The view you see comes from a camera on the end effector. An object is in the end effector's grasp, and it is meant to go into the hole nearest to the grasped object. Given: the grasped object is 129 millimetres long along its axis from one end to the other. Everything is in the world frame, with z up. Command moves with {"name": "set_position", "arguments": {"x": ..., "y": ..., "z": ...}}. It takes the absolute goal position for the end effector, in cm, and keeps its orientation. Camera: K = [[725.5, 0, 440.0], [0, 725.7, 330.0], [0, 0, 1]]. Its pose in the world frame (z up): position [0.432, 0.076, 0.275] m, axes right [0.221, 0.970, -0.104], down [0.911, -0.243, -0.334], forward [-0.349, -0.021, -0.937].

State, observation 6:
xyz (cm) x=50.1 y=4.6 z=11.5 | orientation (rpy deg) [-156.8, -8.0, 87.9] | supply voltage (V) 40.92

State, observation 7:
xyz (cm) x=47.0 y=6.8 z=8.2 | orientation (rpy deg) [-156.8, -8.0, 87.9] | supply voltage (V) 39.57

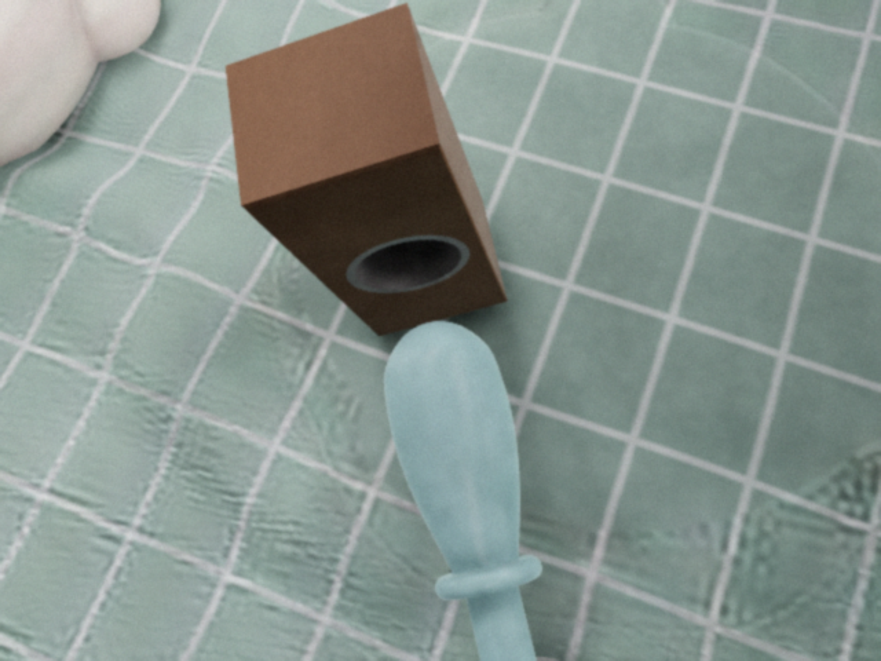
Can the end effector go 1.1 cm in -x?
{"name": "set_position", "arguments": {"x": 45.9, "y": 6.8, "z": 8.2}}
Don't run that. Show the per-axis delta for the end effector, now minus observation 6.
x=-3.1 y=2.2 z=-3.3
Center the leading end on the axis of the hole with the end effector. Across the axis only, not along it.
{"name": "set_position", "arguments": {"x": 47.0, "y": 6.5, "z": 6.5}}
